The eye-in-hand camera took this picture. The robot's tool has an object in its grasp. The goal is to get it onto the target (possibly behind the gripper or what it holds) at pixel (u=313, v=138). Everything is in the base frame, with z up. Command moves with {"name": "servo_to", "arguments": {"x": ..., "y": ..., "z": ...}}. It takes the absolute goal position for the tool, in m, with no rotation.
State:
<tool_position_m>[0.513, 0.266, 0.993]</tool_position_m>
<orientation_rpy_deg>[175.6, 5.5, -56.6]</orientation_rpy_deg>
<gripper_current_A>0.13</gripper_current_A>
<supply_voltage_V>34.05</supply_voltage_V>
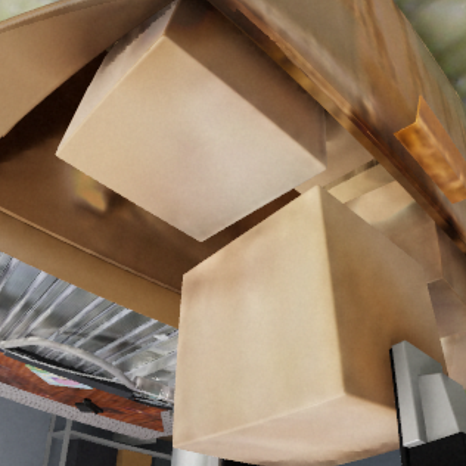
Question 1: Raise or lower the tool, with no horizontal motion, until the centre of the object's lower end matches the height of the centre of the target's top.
{"name": "servo_to", "arguments": {"x": 0.513, "y": 0.266, "z": 0.923}}
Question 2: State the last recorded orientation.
[175.6, 5.5, -56.6]
